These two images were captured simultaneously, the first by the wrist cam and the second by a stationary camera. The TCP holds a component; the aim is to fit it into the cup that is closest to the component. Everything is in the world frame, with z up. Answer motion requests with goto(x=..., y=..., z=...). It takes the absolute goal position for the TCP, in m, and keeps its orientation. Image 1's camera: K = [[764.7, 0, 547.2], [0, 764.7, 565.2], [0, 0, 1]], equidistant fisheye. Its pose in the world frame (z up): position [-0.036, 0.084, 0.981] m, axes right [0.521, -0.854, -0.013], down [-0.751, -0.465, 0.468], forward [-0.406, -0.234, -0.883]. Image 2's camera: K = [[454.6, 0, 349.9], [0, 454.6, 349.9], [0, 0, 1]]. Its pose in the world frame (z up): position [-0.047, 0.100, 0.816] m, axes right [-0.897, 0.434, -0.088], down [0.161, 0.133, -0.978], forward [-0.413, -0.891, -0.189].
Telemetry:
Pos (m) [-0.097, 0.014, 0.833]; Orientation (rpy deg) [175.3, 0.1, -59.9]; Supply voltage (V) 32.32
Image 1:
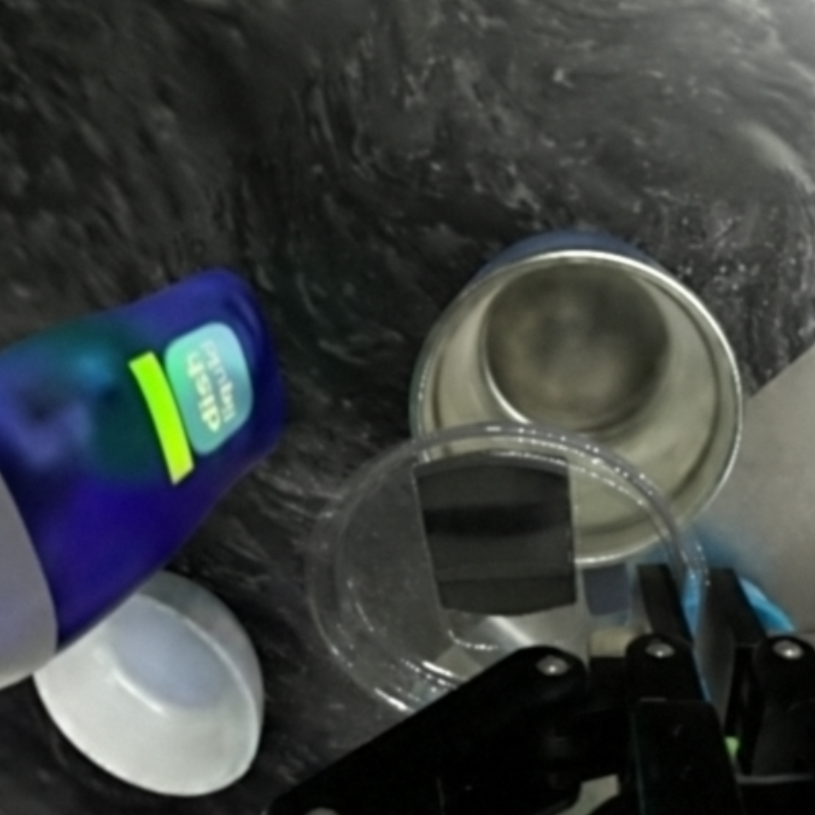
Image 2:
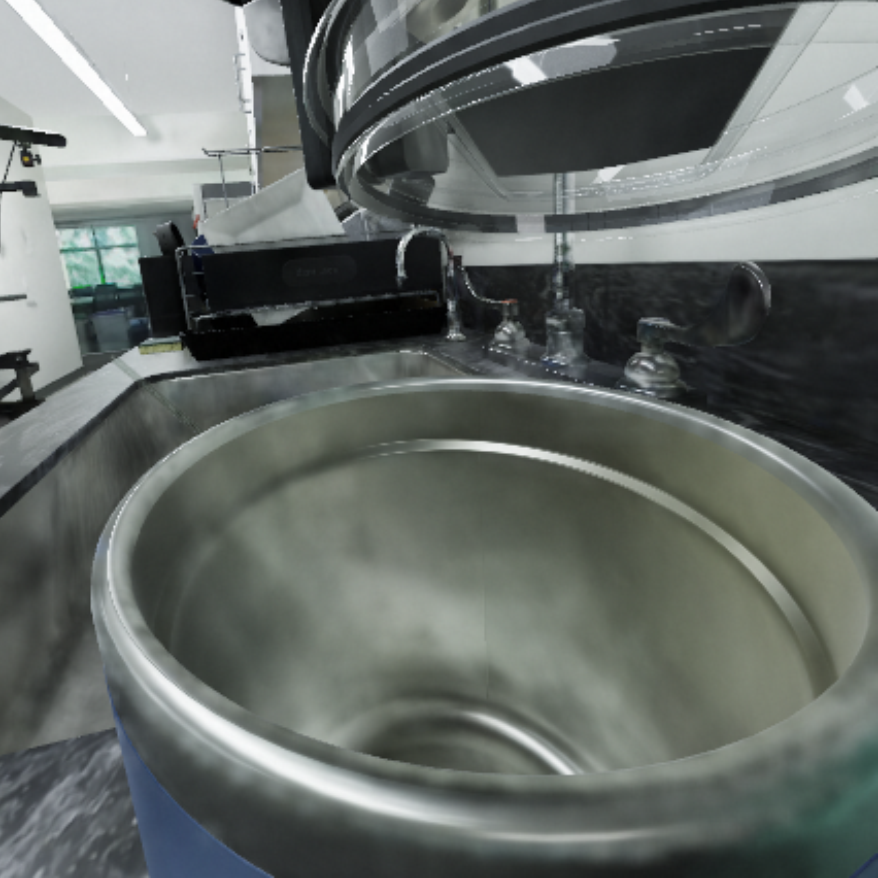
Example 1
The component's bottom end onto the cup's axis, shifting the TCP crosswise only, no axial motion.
goto(x=-0.066, y=0.013, z=0.833)
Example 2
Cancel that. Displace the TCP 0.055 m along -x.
goto(x=-0.152, y=0.014, z=0.833)
